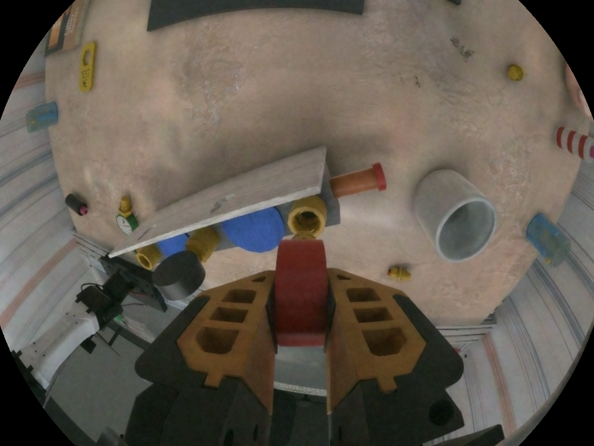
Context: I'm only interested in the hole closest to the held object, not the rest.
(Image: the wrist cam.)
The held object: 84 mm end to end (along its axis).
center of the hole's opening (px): (306, 223)
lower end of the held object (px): (303, 239)
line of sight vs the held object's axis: 24°
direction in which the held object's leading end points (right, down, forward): [0.02, -0.33, 0.94]
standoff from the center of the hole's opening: 20.8 mm
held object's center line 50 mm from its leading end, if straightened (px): (290, 296)
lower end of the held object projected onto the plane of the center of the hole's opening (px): (306, 223)
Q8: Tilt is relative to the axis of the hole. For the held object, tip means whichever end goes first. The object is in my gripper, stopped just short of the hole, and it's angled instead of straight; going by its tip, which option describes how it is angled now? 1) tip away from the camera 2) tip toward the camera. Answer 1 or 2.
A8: 1
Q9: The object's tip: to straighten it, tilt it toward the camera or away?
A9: Toward, by 14°.
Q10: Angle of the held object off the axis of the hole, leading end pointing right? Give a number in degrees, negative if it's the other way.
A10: -5
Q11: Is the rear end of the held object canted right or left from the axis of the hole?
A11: right
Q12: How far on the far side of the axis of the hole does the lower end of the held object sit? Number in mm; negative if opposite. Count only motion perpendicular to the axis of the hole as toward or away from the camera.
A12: 0.0
